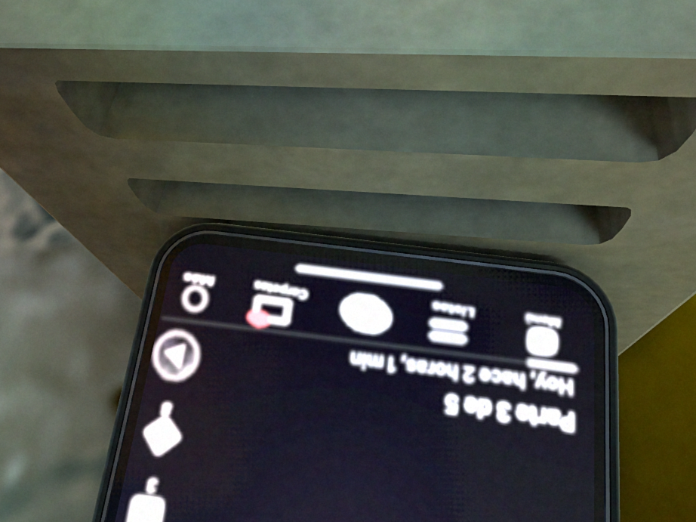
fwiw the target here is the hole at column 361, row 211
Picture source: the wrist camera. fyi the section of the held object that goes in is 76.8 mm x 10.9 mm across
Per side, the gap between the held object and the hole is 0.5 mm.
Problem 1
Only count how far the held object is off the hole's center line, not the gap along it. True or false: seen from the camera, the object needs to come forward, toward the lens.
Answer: True
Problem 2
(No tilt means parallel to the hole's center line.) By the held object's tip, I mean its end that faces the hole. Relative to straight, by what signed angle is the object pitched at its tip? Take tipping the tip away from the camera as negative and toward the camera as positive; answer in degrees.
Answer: +11°
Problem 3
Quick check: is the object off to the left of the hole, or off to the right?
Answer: It's off to the right.
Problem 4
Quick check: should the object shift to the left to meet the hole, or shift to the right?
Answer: It should shift to the left.
